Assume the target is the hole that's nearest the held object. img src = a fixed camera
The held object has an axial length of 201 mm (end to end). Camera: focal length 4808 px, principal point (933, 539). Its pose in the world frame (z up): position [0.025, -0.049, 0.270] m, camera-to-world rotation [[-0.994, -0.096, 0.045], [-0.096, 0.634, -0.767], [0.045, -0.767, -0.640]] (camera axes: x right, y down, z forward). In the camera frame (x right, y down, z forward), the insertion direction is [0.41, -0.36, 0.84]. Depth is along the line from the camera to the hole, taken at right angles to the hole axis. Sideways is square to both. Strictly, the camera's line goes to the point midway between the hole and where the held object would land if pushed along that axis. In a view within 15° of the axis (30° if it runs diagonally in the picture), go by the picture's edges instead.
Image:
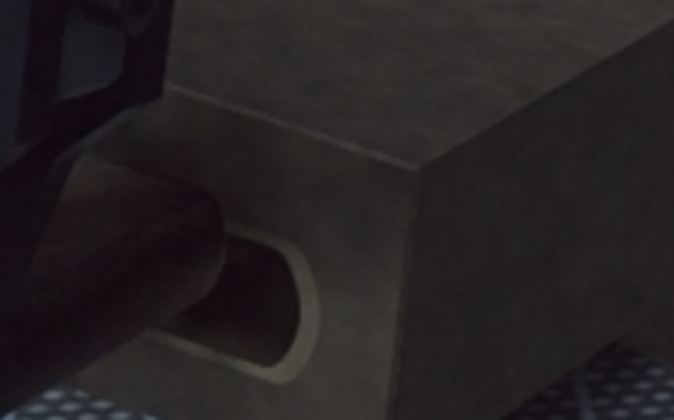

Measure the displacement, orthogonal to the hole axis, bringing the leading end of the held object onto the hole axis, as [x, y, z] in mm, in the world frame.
[-4.9, 3.0, -4.4]
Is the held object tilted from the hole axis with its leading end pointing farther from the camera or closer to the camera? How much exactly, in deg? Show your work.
If it were straight, the held object would be seen about 39° from end-on
It's seen about 33° from end-on
Its tail end leans 39 - 33 = 6° closer to the camera, so its leading end points farther from the camera
Answer: farther, 6°
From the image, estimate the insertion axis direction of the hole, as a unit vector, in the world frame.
[-0.34, -0.91, -0.24]
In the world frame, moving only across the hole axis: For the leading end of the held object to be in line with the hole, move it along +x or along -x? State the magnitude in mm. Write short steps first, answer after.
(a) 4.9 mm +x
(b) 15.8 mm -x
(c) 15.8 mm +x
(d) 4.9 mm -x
Move down in the image ≈ 7.1 mm, along [-0.56, 0.40, -0.72]
Move farther from the camera ≈ -1.2 mm, along [0.75, -0.11, -0.65]
x: 7.1 × -0.56 + -1.2 × 0.75 = -4.9 mm
Answer: d
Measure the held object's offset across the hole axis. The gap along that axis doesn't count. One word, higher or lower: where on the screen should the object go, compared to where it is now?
lower
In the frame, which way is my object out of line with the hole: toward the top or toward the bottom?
top
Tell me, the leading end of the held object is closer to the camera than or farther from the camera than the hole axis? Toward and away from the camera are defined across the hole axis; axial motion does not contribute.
farther
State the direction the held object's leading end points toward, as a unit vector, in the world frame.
[-0.25, -0.92, -0.29]
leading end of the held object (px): (138, 214)
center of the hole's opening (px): (198, 283)
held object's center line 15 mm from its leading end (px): (46, 268)
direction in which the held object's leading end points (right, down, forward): [0.33, -0.34, 0.88]
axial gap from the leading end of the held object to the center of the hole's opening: 0.8 mm
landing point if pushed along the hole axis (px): (143, 211)
